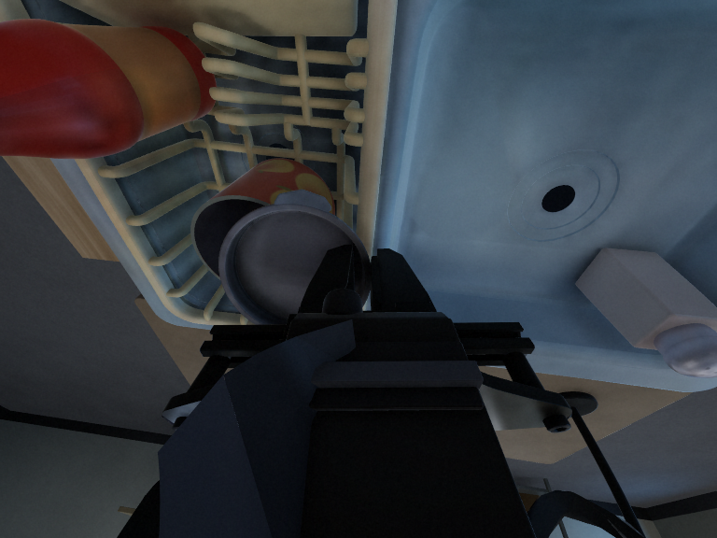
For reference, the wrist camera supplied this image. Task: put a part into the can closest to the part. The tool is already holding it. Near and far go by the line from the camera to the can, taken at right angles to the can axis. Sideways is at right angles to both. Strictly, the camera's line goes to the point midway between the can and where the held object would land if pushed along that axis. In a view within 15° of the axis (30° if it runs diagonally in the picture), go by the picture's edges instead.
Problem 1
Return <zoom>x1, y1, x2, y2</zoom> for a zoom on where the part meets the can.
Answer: <zoom>70, 30, 460, 420</zoom>
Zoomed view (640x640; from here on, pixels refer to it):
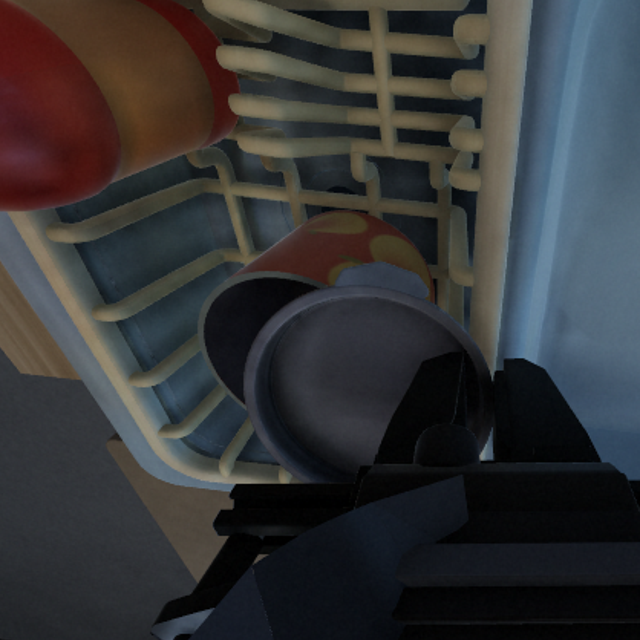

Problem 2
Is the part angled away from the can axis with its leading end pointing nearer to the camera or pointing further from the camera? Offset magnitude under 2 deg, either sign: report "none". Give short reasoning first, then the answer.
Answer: Leading end at (377,394)
10 mm back along its center line: (370,411)
If it were straight, that would be at (366,418)
The difference has a component of 7.1 px nearer to the camera
At about 2.68 px/mm, that's 7.1 / 2.68 = 2.6 mm
Its rear end leans asin(2.6 / 10) = 15° that way, so its leading end points further from the camera
=> further

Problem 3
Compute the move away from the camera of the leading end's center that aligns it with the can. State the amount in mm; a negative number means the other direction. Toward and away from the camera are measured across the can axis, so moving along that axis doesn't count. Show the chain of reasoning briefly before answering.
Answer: Leading end at (377,394), can at (304,369)
Gap along the axis ≈ 9.8 mm
Pushed straight in, it lands at (386,373)
Its miss has a component of 35.8 px nearer to the camera
Scale that way ≈ 2.43 px/mm
Offset = 35.8 / 2.43 = 14.7 mm
=> 14.7

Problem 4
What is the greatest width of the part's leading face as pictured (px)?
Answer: 215 px

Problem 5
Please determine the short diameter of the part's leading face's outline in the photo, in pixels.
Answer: 185 px

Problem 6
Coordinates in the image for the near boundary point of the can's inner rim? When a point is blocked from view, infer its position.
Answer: (339,296)

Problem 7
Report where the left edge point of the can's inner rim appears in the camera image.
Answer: (205,317)

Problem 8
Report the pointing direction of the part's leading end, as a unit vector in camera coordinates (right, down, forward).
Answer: [-0.03, -0.44, 0.90]

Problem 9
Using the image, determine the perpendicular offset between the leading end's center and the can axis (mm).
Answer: 26.0 mm
